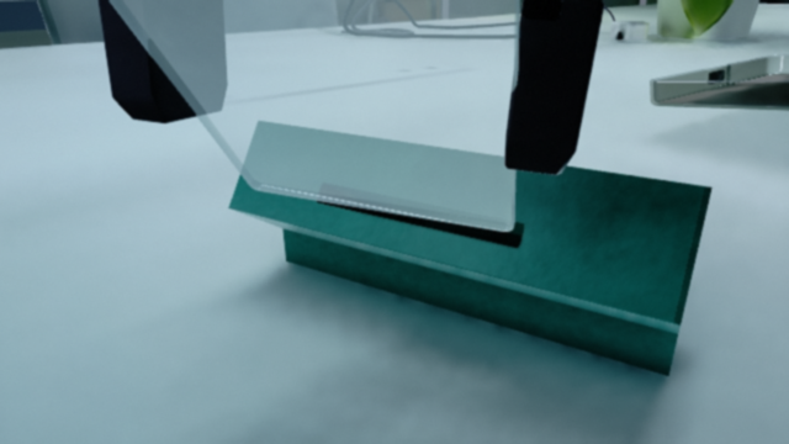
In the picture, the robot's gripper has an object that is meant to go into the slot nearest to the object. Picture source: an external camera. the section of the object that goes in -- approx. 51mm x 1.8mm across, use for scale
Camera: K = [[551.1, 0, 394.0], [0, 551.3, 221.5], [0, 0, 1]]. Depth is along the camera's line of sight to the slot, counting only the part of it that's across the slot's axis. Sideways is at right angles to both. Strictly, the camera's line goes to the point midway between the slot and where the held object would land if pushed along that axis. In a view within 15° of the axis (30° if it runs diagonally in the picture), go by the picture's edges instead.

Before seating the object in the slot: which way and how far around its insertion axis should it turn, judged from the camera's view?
clockwise 7°
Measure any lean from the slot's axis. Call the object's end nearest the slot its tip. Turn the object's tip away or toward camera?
toward
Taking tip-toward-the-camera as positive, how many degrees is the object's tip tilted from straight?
-5 degrees
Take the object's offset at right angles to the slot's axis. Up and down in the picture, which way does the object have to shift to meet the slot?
Up
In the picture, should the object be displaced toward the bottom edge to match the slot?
No
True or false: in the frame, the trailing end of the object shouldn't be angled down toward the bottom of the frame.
False
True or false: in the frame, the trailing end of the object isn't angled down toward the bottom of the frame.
True
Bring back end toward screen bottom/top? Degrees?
Toward screen bottom, 19°
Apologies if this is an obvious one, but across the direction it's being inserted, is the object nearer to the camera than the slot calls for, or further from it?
nearer
